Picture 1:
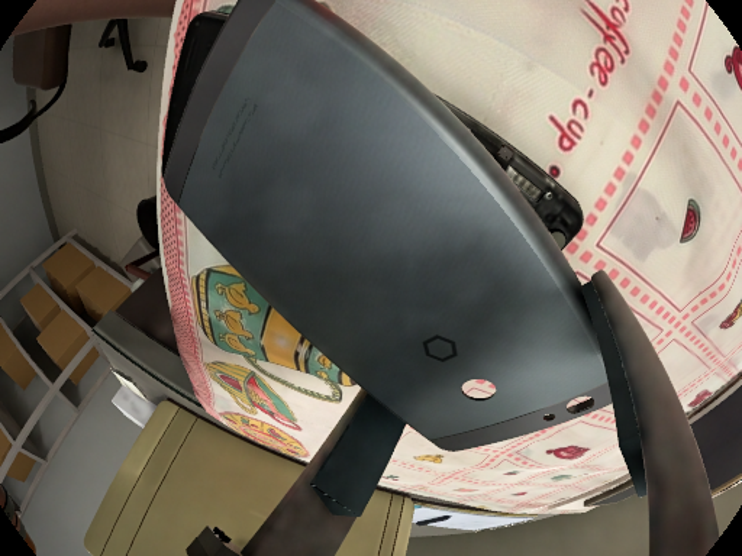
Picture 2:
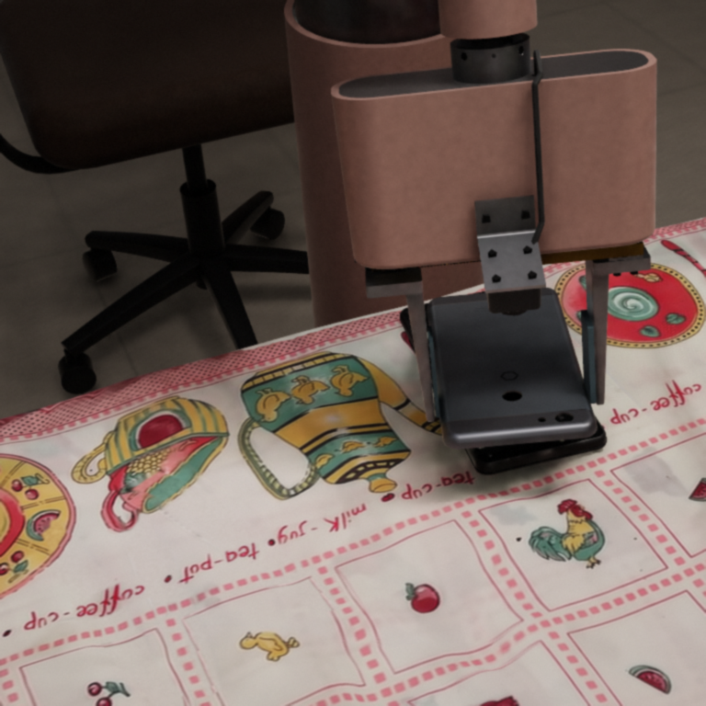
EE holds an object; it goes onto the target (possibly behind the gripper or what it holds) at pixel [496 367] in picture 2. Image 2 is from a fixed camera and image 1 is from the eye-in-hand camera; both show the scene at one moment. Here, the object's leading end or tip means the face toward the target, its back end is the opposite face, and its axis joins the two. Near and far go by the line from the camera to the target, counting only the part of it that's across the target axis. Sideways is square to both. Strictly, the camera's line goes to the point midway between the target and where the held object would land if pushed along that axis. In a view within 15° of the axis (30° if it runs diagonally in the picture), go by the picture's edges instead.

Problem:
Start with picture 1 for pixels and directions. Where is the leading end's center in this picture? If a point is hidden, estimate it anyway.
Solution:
[387, 274]

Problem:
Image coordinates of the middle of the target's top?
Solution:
[334, 181]

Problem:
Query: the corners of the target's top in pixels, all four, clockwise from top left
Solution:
[190, 9], [593, 220], [460, 348], [158, 182]

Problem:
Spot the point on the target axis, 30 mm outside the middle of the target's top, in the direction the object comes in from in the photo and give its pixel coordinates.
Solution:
[292, 224]

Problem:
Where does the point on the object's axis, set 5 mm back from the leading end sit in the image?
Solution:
[381, 285]

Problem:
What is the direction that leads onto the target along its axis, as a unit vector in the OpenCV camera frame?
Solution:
[0.22, -0.59, 0.78]

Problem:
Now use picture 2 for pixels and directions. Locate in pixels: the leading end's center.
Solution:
[504, 365]

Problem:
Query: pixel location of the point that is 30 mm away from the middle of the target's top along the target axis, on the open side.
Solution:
[496, 325]

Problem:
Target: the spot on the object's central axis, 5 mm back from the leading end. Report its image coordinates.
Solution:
[504, 357]

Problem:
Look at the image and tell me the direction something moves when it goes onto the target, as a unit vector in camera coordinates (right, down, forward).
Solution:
[0.06, 0.79, 0.62]

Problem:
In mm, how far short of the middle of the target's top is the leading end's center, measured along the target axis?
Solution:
23 mm

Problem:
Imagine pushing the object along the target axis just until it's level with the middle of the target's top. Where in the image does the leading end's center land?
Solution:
[504, 397]

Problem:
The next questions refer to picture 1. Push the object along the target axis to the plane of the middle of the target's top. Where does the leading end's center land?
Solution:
[400, 233]

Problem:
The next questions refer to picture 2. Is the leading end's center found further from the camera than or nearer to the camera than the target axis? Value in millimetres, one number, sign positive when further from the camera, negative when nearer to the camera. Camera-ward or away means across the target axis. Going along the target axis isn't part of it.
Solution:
-26

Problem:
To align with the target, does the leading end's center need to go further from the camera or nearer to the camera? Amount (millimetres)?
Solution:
26 mm further

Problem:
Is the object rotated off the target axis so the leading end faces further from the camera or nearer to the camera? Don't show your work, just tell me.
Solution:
Nearer

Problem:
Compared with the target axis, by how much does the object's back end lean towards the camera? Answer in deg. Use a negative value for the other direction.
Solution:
-7.6

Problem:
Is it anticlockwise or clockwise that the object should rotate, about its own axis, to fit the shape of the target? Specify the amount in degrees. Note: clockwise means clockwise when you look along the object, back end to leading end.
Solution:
14.3° anticlockwise

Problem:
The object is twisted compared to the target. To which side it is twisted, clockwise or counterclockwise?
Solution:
Clockwise

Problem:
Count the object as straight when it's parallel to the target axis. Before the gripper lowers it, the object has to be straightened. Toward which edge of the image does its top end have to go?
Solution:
Right

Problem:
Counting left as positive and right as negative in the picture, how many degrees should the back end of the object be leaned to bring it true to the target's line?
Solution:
-3.1°
